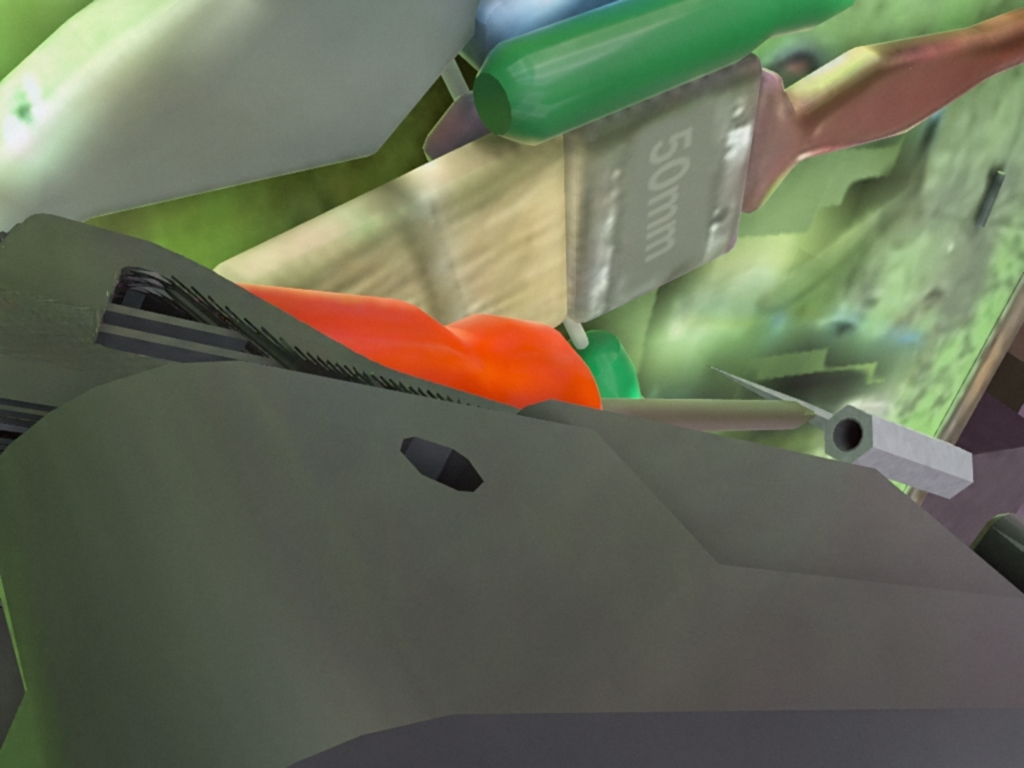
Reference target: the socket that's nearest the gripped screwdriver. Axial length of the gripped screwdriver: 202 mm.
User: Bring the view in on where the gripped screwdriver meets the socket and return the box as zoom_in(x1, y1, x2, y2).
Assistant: zoom_in(730, 350, 890, 510)
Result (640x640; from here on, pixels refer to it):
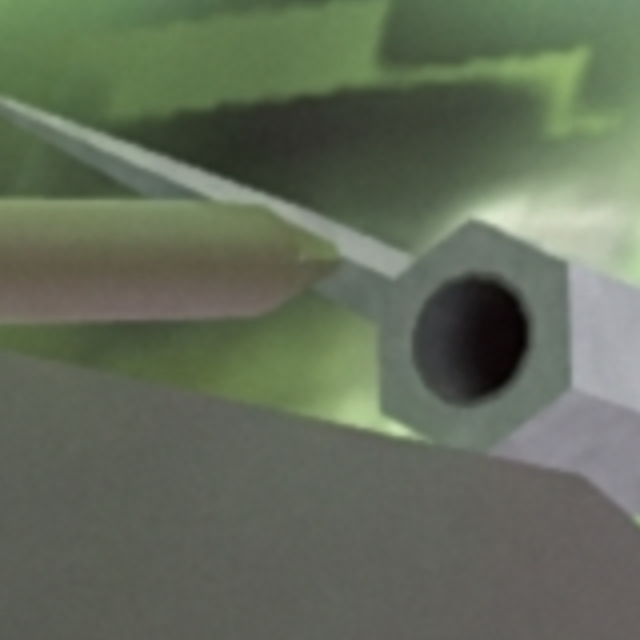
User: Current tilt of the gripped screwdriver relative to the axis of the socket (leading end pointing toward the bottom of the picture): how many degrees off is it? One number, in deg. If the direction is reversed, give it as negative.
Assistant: -9
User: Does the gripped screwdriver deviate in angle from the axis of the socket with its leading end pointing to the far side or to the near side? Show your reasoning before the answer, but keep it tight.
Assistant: If it were straight, the gripped screwdriver would be seen about 36° from end-on
It's seen about 25° from end-on
Its back end leans 36 - 25 = 11° to the near side, so its leading end points to the far side
=> Far side
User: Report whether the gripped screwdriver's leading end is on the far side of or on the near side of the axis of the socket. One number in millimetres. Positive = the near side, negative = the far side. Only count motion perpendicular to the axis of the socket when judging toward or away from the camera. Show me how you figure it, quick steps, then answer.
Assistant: Leading end at (325, 258), socket at (472, 338)
Gap along the axis ≈ 11.0 mm
Pushed straight in, it lands at (438, 299)
Its miss has a component of 46.0 px to the far side
Scale that way ≈ 15.66 px/mm
Offset = 46.0 / 15.66 = 2.9 mm
=> -2.9
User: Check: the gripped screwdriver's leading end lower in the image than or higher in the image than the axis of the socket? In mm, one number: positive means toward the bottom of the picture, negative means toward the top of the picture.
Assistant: -1.4
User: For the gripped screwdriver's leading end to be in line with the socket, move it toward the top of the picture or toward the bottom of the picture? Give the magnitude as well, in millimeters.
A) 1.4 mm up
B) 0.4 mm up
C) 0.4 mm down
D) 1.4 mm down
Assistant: D
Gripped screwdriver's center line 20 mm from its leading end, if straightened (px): (103, 178)
